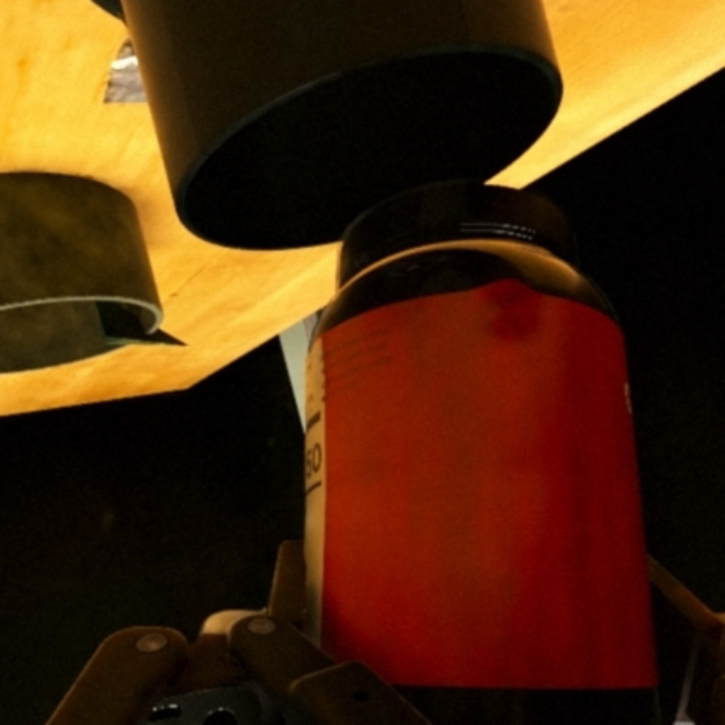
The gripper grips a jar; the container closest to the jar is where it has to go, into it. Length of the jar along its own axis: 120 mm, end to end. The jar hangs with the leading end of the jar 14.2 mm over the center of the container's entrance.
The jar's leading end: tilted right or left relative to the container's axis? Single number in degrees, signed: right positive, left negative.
11
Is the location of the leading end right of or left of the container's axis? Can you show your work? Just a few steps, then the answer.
Leading end at (451, 254), container at (364, 173)
Gap along the axis ≈ 14.2 mm
Pushed straight in, it lands at (436, 198)
Its miss has a component of 63.6 px right
Scale that way ≈ 4.57 px/mm
Offset = 63.6 / 4.57 = 13.9 mm
Final answer: Right
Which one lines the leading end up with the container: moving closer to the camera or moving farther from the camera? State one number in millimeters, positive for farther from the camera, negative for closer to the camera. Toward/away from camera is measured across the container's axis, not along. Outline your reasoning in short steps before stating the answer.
Leading end at (451, 254), container at (364, 173)
Gap along the axis ≈ 14.2 mm
Pushed straight in, it lands at (436, 198)
Its miss has a component of 46.5 px farther from the camera
Scale that way ≈ 1.6 px/mm
Offset = 46.5 / 1.6 = 29.1 mm
Final answer: -29.1
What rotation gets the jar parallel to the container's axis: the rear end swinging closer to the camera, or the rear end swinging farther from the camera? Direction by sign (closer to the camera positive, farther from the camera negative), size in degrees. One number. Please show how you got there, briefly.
If it were straight, the jar would be seen about 76° from end-on
It's seen about 58° from end-on
Its rear end leans 76 - 58 = 18° closer to the camera, so its leading end points farther from the camera
Final answer: -18
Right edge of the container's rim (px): (553, 107)
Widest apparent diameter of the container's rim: 388 px
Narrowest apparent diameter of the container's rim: 156 px
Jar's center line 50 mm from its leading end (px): (459, 451)
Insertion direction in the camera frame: [-0.25, -0.97, 0.00]
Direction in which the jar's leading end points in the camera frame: [0.02, -0.97, 0.25]
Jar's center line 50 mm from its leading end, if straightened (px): (501, 453)
